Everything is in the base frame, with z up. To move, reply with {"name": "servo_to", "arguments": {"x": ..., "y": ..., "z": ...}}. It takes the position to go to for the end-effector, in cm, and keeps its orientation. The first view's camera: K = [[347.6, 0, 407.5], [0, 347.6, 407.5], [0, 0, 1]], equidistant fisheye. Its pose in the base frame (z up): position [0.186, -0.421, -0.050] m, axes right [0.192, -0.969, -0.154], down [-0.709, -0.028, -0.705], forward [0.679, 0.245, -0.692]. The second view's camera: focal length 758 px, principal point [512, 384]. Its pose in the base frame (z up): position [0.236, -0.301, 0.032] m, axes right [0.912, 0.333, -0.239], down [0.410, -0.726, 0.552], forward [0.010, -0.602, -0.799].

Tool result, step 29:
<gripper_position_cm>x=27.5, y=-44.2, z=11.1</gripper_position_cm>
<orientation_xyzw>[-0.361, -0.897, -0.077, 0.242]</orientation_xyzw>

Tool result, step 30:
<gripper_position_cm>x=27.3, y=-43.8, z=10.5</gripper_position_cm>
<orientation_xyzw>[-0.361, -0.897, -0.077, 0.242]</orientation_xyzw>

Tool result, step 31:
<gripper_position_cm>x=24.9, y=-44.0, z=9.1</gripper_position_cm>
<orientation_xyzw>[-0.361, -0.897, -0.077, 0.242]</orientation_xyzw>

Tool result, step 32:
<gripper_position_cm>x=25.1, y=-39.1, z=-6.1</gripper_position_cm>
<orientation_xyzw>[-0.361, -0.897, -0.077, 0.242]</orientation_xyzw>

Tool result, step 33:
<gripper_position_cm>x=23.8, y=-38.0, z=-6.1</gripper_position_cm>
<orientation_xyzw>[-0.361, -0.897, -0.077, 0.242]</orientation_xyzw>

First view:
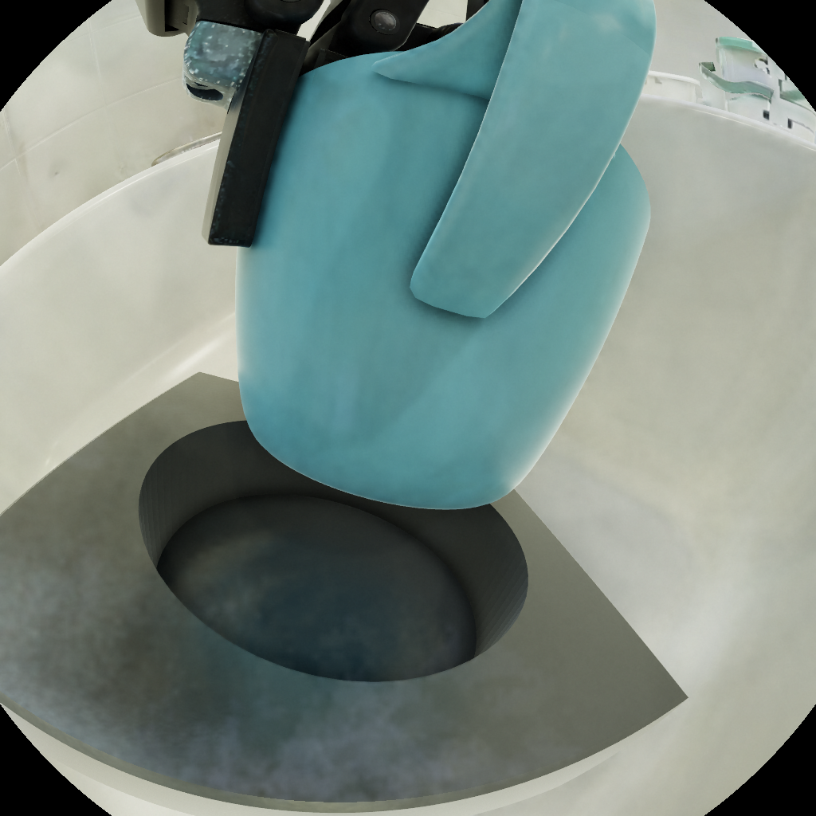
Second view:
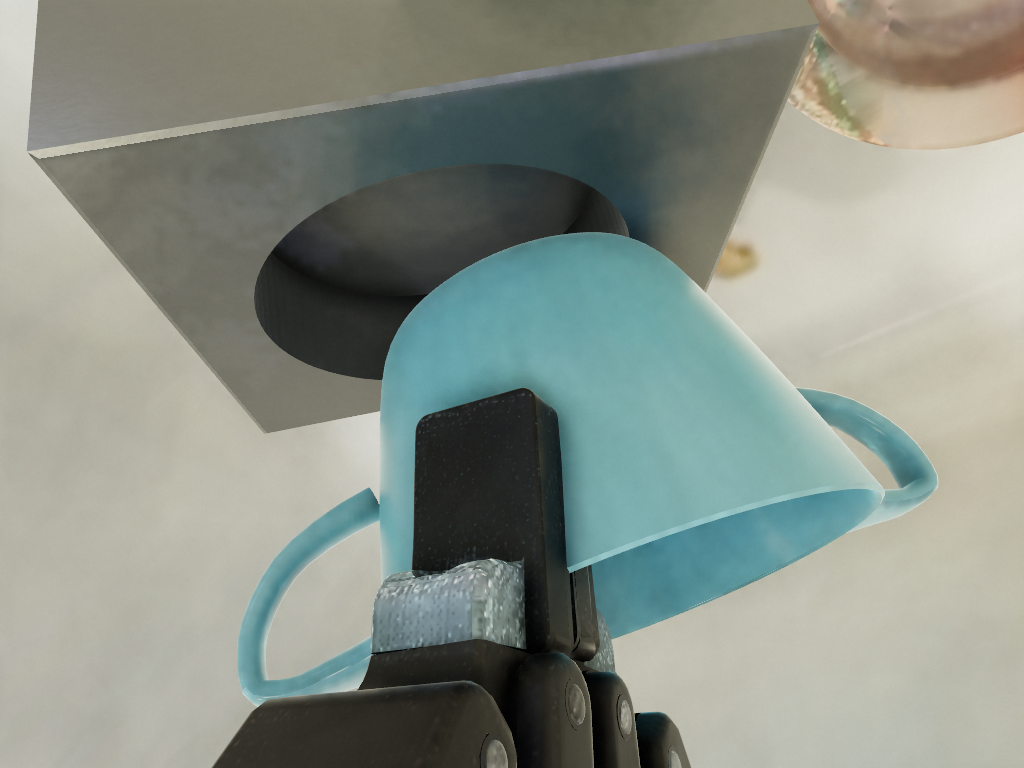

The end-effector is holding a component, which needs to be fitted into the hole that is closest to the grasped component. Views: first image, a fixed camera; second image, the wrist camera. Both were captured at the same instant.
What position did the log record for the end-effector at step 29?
x=27.5, y=-44.2, z=11.1
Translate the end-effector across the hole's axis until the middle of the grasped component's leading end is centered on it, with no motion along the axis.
{"name": "servo_to", "arguments": {"x": 22.3, "y": -38.0, "z": -5.0}}
